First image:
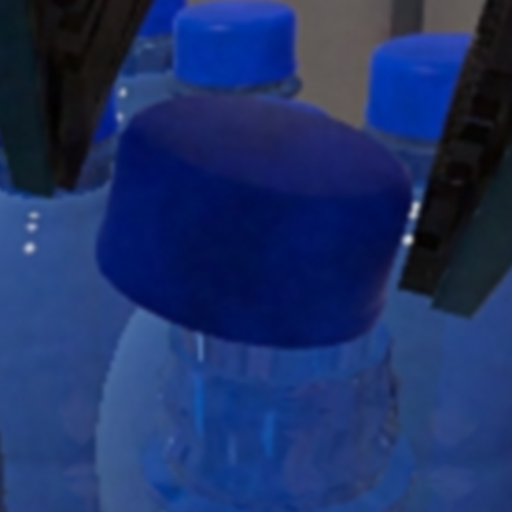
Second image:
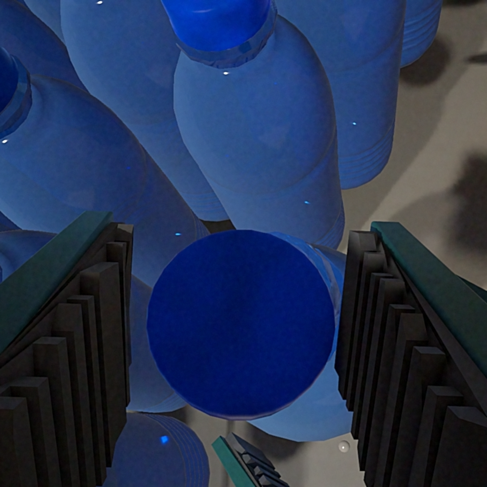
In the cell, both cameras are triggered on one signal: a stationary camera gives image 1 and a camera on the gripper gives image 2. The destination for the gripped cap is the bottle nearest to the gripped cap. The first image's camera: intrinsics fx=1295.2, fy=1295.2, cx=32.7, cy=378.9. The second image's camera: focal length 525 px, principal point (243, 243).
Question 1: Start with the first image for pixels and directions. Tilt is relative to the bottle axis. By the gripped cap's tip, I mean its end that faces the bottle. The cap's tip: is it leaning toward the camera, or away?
away

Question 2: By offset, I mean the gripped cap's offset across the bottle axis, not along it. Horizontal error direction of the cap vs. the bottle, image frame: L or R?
L

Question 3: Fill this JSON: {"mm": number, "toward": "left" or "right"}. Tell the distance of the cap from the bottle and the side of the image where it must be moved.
{"mm": 4.2, "toward": "right"}

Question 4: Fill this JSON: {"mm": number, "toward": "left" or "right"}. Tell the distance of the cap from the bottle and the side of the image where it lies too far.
{"mm": 4.2, "toward": "left"}

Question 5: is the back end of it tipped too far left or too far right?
right

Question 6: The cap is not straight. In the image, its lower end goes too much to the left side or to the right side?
left

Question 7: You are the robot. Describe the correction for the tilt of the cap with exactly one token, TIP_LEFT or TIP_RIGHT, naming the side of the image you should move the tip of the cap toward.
TIP_RIGHT

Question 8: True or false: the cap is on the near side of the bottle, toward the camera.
True

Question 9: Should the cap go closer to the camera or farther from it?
Farther

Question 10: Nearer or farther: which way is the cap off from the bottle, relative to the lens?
Nearer
